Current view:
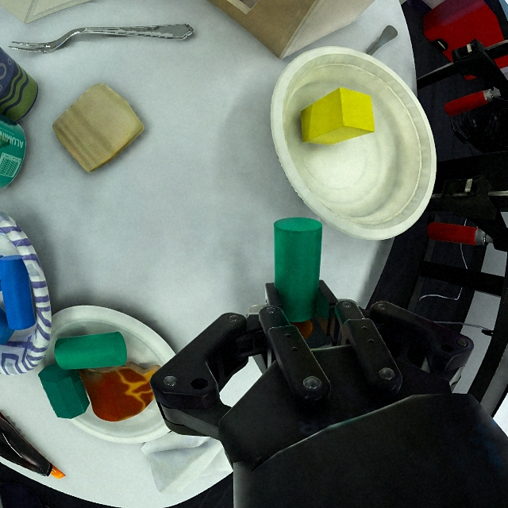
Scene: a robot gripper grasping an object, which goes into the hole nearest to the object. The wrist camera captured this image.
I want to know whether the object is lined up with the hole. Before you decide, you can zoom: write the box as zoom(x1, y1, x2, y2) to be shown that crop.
zoom(180, 210, 350, 380)
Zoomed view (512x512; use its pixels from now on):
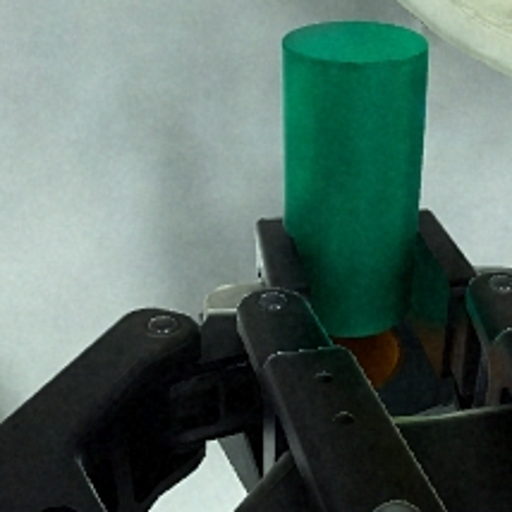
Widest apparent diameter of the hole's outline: 132 px
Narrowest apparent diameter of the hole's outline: 84 px
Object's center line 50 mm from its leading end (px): (354, 86)
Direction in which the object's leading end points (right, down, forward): [0.04, 0.92, 0.39]
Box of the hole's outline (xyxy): [265, 309, 398, 393]
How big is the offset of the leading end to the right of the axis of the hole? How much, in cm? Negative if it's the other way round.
0.3
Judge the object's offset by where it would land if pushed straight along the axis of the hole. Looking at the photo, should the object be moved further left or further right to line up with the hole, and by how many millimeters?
Further left, 3 mm
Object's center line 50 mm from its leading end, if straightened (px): (357, 87)
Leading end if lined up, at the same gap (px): (333, 321)
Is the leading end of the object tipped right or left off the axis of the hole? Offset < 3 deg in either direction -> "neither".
neither
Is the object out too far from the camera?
Yes
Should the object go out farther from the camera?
No
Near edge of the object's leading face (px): (345, 338)
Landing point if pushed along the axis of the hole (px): (345, 326)
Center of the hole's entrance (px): (332, 349)
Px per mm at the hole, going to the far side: 2.9
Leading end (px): (347, 299)
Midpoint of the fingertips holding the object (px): (342, 249)
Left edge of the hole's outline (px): (265, 345)
